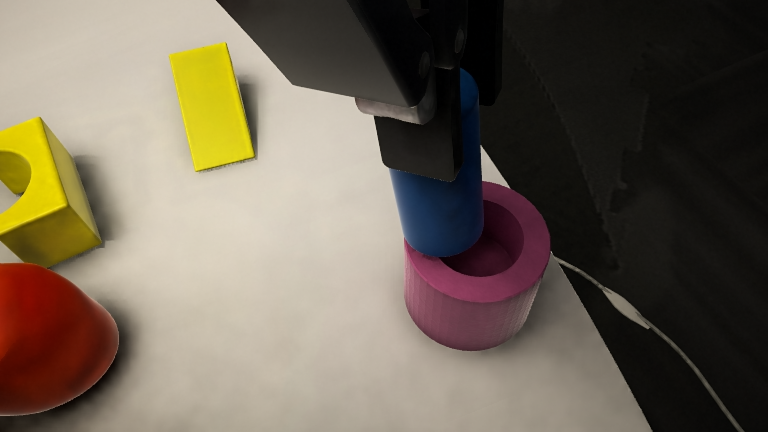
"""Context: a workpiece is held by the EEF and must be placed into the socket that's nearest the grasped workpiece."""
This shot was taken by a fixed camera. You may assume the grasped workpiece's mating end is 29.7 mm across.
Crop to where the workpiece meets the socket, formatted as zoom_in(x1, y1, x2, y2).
zoom_in(300, 110, 540, 350)
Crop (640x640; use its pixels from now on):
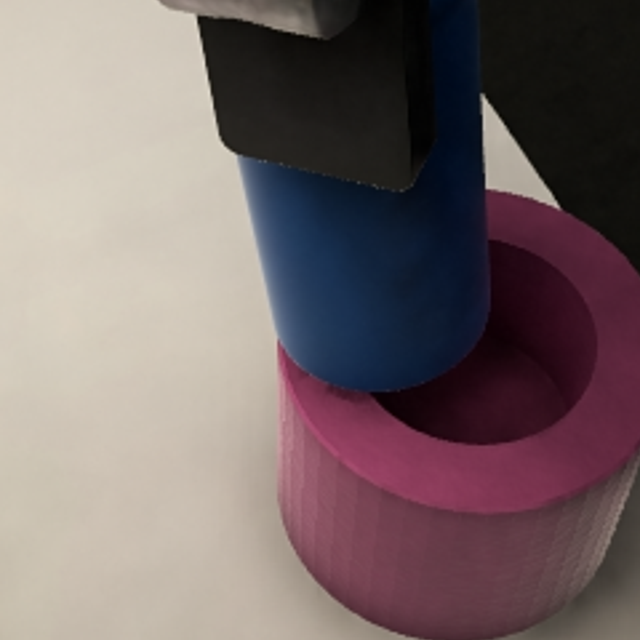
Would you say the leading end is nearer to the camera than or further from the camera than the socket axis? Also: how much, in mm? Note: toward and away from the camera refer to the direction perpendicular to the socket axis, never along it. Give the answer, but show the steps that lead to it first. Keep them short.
Leading end at (380, 306), socket at (472, 336)
Gap along the axis ≈ 3.3 mm
Pushed straight in, it lands at (379, 320)
Its miss has a component of 2.8 px further from the camera
Scale that way ≈ 6.1 px/mm
Offset = 2.8 / 6.1 = 0.5 mm
Final answer: Further, 0.5 mm
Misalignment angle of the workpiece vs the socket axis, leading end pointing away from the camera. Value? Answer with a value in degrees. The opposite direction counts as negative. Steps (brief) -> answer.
If it were straight, the workpiece would be seen about 35° from end-on
It's seen about 38° from end-on
Its upper end leans 38 - 35 = 3° further from the camera, so its leading end points nearer to the camera
Final answer: -3
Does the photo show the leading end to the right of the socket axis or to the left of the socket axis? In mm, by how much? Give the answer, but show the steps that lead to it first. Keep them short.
Leading end at (380, 306), socket at (472, 336)
Gap along the axis ≈ 3.3 mm
Pushed straight in, it lands at (379, 320)
Its miss has a component of 94.4 px to the left
Scale that way ≈ 7.43 px/mm
Offset = 94.4 / 7.43 = 12.7 mm
Final answer: Left, 12.7 mm
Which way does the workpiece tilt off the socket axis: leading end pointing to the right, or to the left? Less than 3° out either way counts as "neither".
Right
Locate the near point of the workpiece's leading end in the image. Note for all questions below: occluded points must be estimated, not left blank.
(365, 396)
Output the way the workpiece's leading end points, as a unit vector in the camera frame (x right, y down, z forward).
[0.15, 0.63, 0.77]
